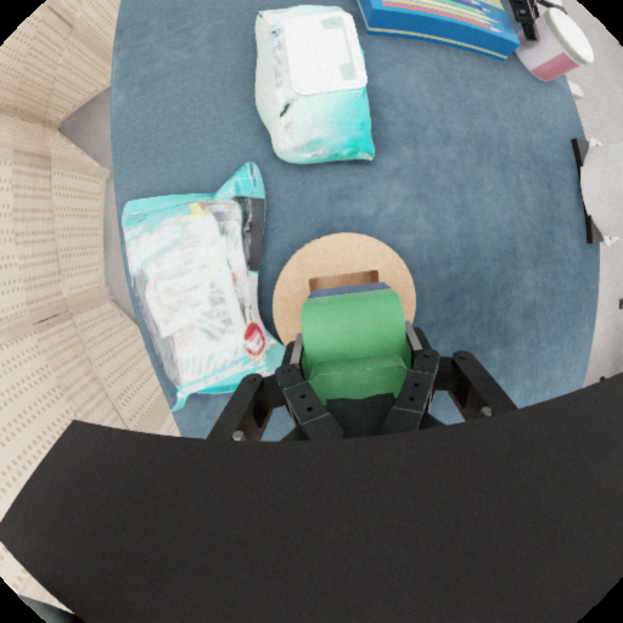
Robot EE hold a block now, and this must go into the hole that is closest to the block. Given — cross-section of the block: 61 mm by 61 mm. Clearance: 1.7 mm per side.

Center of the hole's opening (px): (347, 308)
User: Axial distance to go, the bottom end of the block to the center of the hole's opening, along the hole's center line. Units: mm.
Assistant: Unclear from this far: probably 15 to 43 mm. A closer look would settle it.
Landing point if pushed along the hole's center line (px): (347, 314)
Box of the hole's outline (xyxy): [308, 269, 382, 345]
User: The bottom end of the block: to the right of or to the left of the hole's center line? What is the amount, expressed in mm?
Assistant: 0.3 mm right
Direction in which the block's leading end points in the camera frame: [0.11, -0.22, 0.97]
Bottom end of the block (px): (352, 321)
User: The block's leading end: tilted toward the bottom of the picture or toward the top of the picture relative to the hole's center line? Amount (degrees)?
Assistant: 1° down
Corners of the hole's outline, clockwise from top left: (308, 278), (377, 269), (382, 335), (317, 345)
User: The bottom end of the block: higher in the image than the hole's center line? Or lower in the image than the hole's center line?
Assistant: Lower
